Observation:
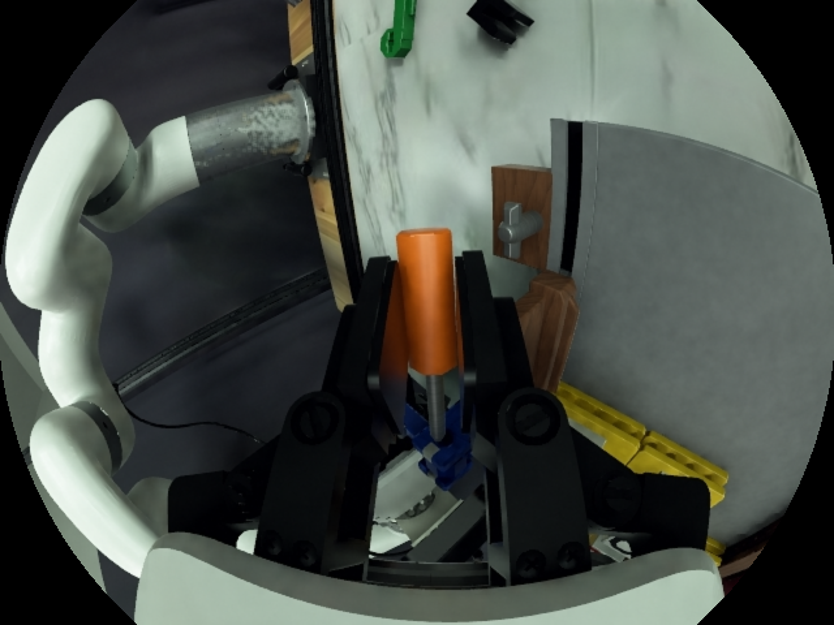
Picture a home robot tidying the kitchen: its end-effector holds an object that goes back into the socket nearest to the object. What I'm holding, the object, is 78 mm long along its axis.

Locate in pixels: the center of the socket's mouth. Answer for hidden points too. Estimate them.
(444, 438)
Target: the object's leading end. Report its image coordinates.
(438, 439)
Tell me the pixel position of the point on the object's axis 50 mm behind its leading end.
(430, 322)
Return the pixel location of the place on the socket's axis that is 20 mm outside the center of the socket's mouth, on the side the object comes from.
(442, 409)
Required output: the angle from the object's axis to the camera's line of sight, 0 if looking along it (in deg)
44°
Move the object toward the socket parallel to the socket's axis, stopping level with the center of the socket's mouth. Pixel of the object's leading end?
(438, 442)
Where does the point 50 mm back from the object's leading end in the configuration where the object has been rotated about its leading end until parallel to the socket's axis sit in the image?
(428, 344)
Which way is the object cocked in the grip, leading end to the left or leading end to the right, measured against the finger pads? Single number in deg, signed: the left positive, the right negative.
0
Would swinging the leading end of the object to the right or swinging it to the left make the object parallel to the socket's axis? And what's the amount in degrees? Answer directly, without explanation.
right, 1°
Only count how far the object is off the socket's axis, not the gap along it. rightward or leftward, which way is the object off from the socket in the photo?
leftward
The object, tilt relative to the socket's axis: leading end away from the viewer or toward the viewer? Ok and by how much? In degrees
toward, 14°
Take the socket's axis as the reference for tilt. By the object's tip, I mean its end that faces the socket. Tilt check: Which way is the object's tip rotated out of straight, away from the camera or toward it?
The tip is rotated 14° toward the camera.
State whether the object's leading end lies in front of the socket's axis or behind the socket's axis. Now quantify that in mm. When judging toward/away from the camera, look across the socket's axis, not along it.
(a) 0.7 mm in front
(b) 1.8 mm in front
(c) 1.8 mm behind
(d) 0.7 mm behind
b
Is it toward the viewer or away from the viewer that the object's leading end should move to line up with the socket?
away
